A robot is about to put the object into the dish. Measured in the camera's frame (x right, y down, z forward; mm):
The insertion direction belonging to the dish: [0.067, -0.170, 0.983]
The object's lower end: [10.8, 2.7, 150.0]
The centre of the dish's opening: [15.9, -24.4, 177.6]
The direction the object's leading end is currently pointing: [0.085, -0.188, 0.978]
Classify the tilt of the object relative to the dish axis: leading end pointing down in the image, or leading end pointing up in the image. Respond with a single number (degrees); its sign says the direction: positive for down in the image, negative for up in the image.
-1
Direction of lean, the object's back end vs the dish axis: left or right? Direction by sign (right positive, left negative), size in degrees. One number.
-1
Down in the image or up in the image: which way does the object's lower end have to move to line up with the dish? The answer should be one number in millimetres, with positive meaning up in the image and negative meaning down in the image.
22
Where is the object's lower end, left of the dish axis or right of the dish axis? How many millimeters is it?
left, 3 mm
